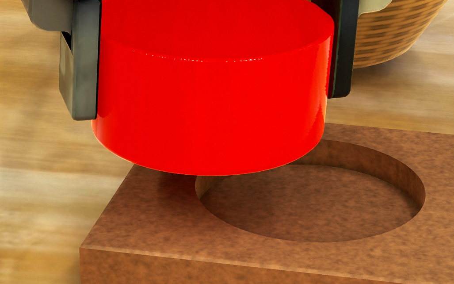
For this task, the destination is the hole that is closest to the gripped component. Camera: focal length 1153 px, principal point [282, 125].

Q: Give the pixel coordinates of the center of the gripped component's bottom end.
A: [208, 127]
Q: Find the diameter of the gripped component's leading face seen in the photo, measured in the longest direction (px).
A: 230 px
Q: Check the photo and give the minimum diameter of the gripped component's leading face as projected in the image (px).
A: 92 px
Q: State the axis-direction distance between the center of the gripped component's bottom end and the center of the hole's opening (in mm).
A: 22.7 mm
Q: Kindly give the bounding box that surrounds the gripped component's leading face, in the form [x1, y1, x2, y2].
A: [93, 85, 322, 178]
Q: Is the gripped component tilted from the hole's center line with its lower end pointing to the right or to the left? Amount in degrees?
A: Left, 1 deg
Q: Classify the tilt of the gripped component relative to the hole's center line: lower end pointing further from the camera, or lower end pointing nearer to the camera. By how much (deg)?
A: 0 deg
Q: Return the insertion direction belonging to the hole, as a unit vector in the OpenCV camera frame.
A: [-0.03, 0.92, 0.40]
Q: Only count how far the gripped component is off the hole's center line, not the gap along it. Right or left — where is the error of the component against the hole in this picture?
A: Left
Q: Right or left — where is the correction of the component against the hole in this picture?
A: Right
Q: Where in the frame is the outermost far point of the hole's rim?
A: [307, 138]
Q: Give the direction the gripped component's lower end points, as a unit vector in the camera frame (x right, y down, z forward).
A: [-0.05, 0.92, 0.39]
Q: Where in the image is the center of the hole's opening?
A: [310, 185]
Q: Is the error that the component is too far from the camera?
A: No
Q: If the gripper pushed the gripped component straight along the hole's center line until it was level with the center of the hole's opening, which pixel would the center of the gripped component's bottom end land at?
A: [207, 194]
